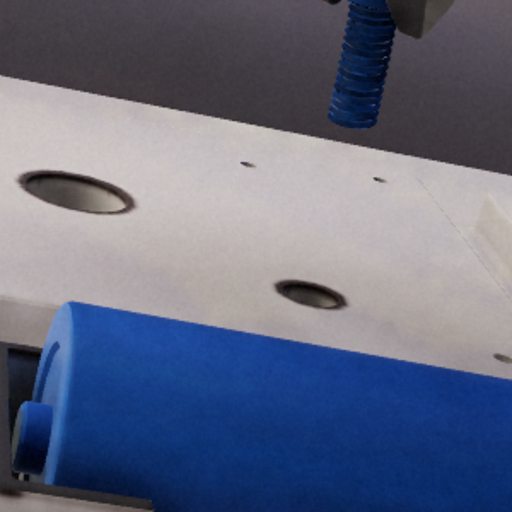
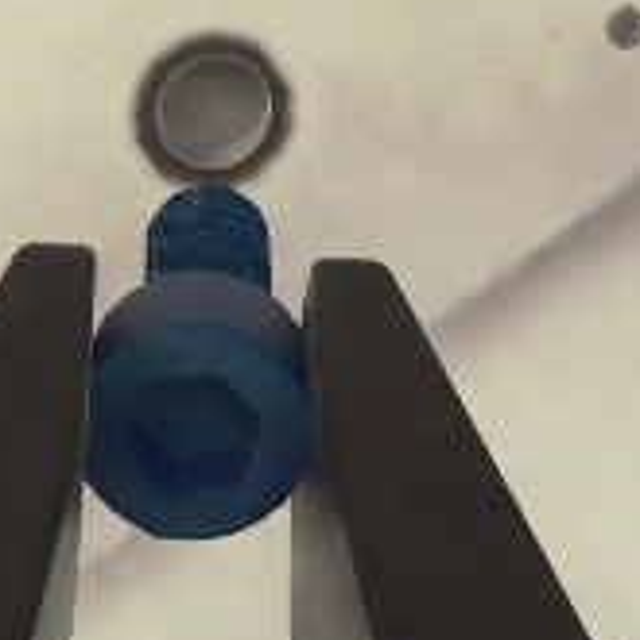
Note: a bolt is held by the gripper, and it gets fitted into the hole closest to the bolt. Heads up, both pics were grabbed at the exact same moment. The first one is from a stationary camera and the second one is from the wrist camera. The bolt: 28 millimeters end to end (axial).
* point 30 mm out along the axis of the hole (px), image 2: (211, 193)
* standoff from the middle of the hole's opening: 30.7 mm
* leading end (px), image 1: (351, 119)
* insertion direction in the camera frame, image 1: [-0.22, 0.90, 0.37]
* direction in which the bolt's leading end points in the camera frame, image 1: [-0.13, 0.87, 0.48]
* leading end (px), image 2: (208, 239)
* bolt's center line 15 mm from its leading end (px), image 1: (370, 29)
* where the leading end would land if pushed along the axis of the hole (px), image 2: (210, 149)
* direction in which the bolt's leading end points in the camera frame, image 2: [-0.07, -0.32, 0.94]
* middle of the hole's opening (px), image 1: (311, 294)
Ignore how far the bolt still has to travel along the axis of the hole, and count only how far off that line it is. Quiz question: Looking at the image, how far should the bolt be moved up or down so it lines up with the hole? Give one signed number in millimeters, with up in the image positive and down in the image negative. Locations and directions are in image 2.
+2.9 mm
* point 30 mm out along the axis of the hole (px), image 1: (358, 122)
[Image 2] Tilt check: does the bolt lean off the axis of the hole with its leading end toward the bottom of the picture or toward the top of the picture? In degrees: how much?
up, 8°
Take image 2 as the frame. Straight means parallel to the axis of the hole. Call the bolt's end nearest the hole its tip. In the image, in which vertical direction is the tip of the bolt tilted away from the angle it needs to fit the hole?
Up
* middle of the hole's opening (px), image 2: (212, 113)
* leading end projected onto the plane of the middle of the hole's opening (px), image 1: (302, 297)
